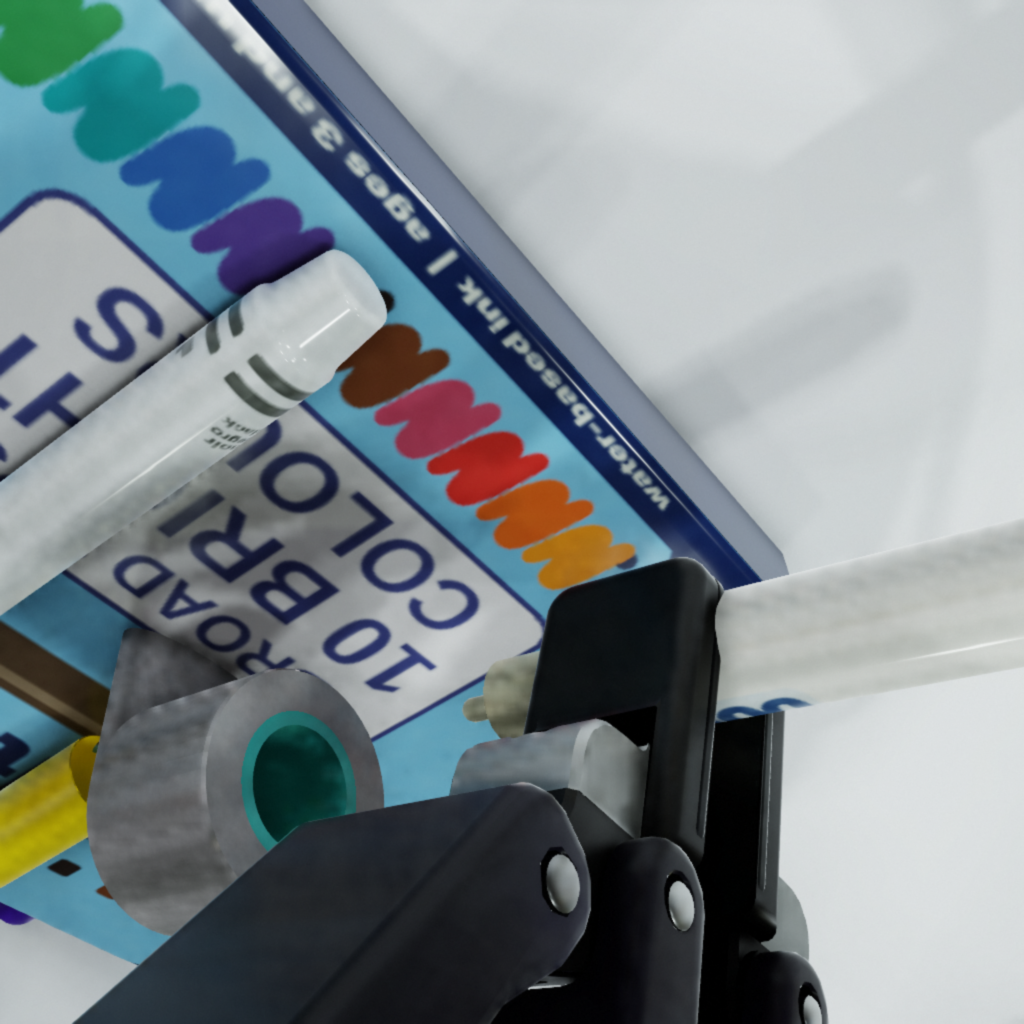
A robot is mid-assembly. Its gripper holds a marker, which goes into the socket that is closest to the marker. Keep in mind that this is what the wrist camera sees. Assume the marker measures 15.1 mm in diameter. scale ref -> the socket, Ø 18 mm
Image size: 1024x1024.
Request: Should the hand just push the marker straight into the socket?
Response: Not yet. Tilt the marker's back end 2.2° up in the image, pivoting on its leading end. Shift the marker 5 mm down in the image and 9 mm closer to the camera. Then guide it straight in.

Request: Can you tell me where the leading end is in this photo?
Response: (465, 711)

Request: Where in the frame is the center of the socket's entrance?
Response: (301, 788)

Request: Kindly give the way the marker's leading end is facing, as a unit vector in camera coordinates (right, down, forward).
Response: [-0.79, 0.26, 0.55]

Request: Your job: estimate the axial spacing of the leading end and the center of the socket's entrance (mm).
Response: 24 mm

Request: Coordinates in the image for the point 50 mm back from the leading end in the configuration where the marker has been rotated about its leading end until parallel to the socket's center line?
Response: (799, 622)

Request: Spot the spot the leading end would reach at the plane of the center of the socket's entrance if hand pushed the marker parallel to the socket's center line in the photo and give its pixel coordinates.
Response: (338, 745)
